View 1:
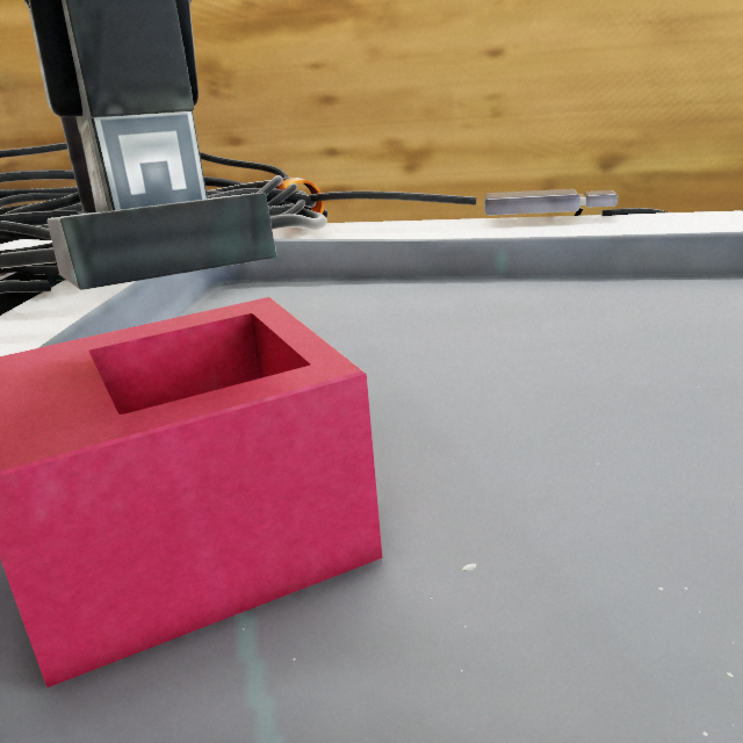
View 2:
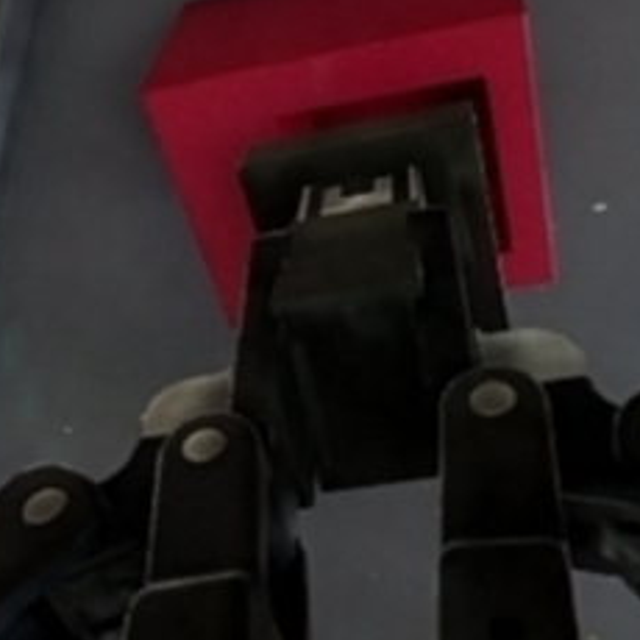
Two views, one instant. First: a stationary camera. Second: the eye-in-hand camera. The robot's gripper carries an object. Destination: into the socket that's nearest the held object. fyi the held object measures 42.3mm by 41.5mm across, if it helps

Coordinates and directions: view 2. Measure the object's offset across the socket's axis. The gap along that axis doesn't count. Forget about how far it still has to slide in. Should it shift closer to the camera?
No
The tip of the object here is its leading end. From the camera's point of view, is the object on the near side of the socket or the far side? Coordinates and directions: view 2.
The near side.
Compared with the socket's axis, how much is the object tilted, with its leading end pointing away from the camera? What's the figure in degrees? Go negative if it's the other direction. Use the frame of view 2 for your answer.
9.9
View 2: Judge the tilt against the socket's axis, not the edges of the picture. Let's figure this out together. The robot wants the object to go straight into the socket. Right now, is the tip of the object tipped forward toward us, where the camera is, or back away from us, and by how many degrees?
Back away from us, 9.9 degrees.
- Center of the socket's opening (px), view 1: (193, 357)
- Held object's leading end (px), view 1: (162, 268)
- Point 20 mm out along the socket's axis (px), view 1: (178, 276)
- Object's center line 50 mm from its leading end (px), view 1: (117, 33)
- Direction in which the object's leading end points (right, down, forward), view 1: [0.12, 0.96, 0.26]
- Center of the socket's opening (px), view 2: (398, 187)
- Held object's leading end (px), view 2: (380, 224)
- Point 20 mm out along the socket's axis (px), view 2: (397, 239)
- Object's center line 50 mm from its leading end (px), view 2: (371, 356)
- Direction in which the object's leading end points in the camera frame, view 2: [0.08, -0.49, 0.87]
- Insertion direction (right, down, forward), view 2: [0.08, -0.63, 0.77]
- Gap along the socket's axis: 21.2 mm
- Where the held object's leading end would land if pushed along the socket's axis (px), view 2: (383, 169)
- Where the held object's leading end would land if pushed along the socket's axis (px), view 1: (179, 352)
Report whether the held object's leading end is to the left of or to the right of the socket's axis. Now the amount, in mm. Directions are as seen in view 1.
Left, 3.0 mm
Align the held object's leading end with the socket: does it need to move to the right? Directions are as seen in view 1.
Yes
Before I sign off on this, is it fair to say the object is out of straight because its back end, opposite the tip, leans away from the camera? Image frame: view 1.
Yes
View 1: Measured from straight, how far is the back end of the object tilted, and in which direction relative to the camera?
9.9°, away from the camera
